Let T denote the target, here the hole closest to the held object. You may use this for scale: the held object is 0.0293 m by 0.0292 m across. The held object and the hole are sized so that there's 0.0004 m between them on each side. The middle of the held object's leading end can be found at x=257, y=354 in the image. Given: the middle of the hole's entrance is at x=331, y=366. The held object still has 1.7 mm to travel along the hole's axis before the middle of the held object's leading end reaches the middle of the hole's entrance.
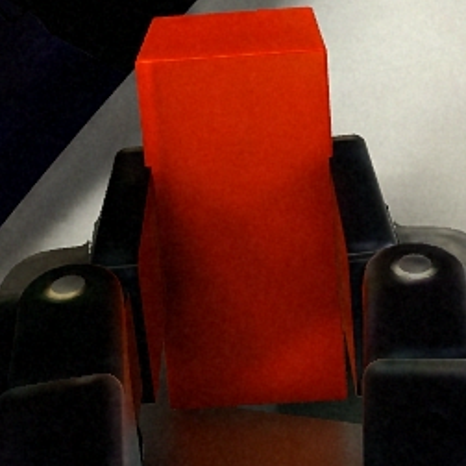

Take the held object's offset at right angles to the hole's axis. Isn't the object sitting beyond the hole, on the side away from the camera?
Yes

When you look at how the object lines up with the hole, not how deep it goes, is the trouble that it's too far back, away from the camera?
Yes

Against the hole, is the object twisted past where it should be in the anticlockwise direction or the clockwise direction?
anticlockwise

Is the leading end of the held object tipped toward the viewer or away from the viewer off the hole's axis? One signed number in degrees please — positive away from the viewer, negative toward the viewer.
+3

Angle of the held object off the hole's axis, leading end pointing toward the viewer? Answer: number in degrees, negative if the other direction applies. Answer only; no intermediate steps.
-3
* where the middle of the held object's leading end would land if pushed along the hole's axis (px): x=257, y=362
